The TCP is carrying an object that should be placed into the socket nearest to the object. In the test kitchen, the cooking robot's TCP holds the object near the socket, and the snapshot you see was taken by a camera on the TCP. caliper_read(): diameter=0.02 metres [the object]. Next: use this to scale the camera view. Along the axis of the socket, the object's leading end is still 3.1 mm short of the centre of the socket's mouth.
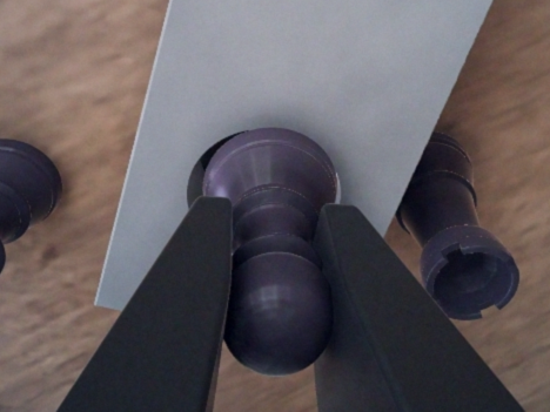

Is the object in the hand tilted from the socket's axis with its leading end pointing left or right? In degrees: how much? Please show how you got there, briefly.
Leading end at [270, 187]
30 mm back along its center line: [278, 343]
If it were straight, that would be at [271, 355]
The difference has a component of 7.3 px right
At about 10.04 px/mm, that's 7.3 / 10.04 = 0.7 mm
Its tail end leans asin(0.7 / 30) = 1° that way, so its leading end points left
So: left, 1°

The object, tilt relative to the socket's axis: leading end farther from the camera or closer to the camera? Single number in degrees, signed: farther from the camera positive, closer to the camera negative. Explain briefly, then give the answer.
If it were straight, the object would be seen about 33° from end-on
It's seen about 30° from end-on
Its tail end leans 33 - 30 = 3° closer to the camera, so its leading end points farther from the camera
So: 3

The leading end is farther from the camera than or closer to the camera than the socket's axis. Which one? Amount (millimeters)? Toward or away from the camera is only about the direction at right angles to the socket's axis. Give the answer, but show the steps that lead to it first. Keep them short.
Leading end at [270, 187], socket at [263, 197]
Gap along the axis ≈ 3.1 mm
Pushed straight in, it lands at [270, 176]
Its miss has a component of 20.9 px closer to the camera
Scale that way ≈ 5.47 px/mm
Offset = 20.9 / 5.47 = 3.8 mm
So: closer, 3.8 mm

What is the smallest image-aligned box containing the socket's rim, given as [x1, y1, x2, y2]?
[186, 128, 340, 259]

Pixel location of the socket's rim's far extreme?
[263, 259]

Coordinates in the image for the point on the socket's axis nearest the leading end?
[263, 209]
